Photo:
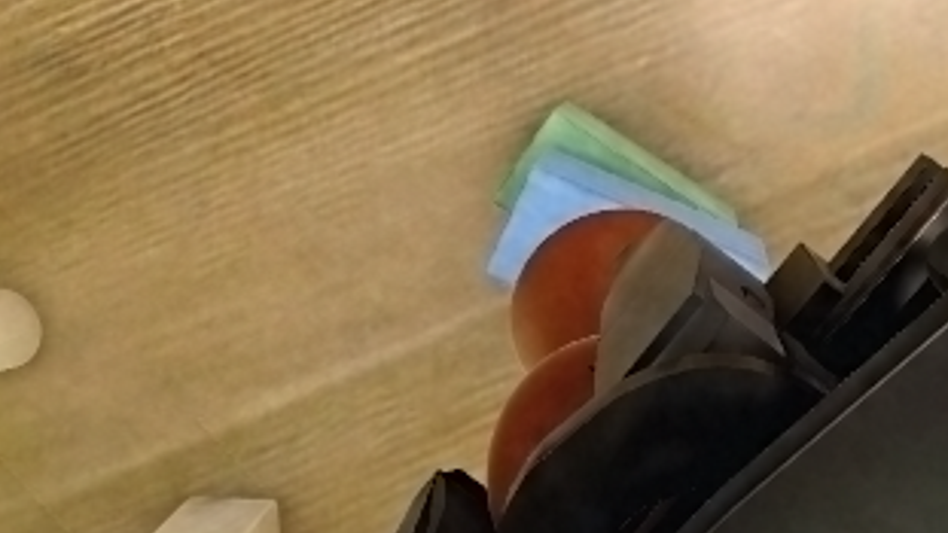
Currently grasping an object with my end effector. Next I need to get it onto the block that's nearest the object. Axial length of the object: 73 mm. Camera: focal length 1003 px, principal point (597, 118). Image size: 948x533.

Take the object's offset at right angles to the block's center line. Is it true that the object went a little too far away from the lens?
No
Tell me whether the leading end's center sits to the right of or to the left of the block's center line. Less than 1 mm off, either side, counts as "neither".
Right
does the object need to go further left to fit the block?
yes
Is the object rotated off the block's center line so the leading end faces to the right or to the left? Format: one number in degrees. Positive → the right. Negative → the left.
-3.9
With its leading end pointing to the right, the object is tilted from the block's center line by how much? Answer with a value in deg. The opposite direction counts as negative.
-3.9
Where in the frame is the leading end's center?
(624, 318)
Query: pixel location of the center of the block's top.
(625, 272)
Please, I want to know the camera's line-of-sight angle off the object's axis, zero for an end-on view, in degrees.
18.4
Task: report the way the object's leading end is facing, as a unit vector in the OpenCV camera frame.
[0.03, -0.12, 0.99]
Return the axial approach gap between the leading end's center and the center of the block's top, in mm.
52.9
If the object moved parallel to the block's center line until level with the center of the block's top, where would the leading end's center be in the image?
(641, 244)
